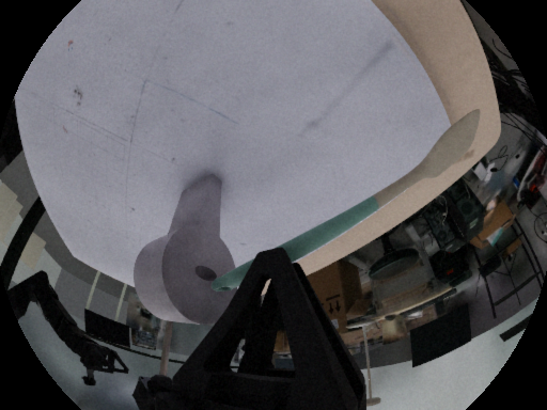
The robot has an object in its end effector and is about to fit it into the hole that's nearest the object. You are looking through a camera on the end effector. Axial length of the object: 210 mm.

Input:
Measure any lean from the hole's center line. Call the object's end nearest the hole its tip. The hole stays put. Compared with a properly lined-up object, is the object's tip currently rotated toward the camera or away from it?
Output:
The tip is rotated 7° toward the camera.
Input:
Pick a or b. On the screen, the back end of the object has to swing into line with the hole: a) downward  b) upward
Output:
a
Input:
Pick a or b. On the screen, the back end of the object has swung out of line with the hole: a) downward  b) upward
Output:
b
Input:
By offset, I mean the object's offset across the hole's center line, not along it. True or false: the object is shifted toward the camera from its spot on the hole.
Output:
True
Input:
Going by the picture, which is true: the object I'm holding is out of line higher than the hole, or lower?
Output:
lower
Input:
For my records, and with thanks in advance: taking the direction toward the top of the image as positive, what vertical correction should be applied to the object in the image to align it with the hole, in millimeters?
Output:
+11 mm
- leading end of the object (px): (213, 288)
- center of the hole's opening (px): (206, 273)
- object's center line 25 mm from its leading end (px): (245, 274)
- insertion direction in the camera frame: [-0.87, 0.33, 0.36]
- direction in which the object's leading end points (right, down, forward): [-0.85, 0.50, 0.18]
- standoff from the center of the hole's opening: 0.7 cm
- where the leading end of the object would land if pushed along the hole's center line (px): (206, 289)
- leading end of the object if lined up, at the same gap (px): (213, 272)
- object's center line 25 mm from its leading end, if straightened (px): (245, 284)
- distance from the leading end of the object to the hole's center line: 1.1 cm
